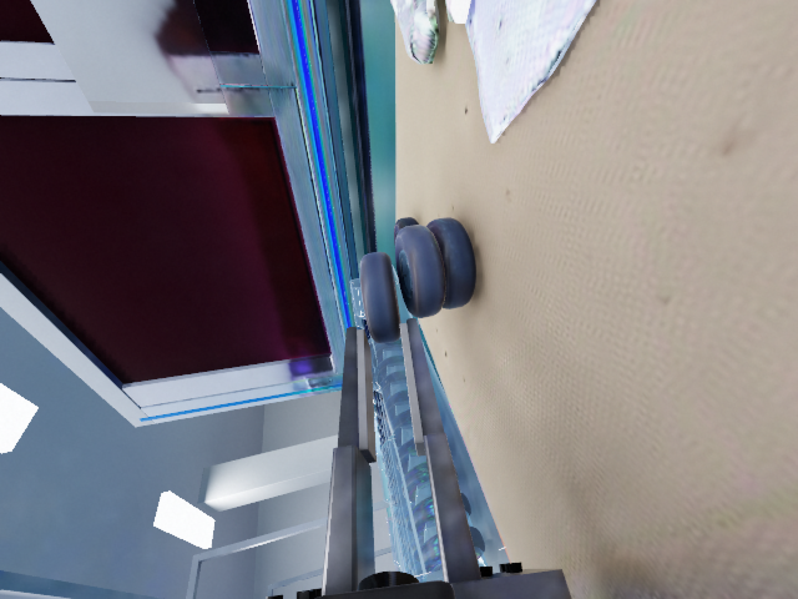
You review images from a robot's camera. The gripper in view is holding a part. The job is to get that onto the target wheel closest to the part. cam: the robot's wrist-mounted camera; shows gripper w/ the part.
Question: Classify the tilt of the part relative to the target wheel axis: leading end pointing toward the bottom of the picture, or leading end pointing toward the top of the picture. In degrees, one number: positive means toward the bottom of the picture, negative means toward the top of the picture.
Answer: 1

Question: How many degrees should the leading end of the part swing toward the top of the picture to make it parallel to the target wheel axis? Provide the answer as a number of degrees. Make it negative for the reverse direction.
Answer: 1

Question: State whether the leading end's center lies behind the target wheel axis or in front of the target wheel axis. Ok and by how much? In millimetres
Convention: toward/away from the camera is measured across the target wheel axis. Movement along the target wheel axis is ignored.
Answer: Can't tell exactly from this view: probably between 5.0 mm in front and 8.0 mm behind. A closer look or another angle would help.

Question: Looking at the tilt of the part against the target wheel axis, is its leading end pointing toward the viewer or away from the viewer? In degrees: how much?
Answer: Toward, 10°

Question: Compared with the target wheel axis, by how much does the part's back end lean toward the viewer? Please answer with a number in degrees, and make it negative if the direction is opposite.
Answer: -10

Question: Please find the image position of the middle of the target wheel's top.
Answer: (403, 274)

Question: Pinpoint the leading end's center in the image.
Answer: (396, 295)

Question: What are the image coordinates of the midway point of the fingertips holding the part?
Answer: (384, 336)

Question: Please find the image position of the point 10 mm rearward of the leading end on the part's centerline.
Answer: (376, 298)

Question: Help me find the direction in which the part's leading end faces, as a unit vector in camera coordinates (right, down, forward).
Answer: [0.99, -0.15, -0.01]

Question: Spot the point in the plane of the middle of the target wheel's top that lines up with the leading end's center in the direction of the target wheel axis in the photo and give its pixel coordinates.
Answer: (405, 294)

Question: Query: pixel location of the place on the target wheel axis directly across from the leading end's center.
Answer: (394, 275)

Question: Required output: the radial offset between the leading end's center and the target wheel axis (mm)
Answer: 10.1 mm
